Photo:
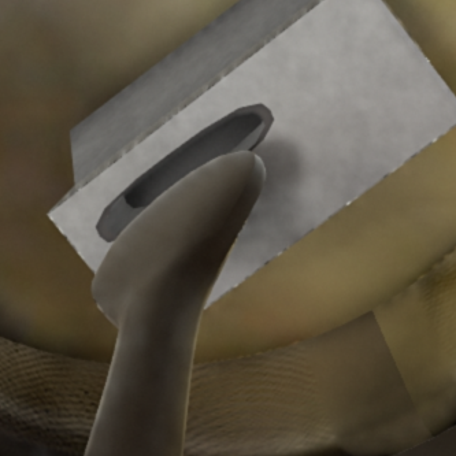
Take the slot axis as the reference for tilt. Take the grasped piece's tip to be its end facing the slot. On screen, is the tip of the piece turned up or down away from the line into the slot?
up
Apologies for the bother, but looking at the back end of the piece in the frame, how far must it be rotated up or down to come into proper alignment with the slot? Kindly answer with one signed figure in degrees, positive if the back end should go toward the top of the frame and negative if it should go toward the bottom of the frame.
+3°
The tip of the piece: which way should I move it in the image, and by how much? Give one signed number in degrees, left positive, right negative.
-2°
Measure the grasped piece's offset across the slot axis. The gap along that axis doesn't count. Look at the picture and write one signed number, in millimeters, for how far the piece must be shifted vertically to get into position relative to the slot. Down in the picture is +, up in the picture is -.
-2.2 mm
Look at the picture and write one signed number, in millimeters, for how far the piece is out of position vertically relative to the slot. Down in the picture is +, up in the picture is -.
+2.2 mm
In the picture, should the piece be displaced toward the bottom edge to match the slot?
No
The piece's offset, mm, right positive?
1.0 mm
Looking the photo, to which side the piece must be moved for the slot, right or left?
Left
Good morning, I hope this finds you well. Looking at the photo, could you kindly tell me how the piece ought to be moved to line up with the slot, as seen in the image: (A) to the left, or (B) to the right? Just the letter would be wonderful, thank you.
A
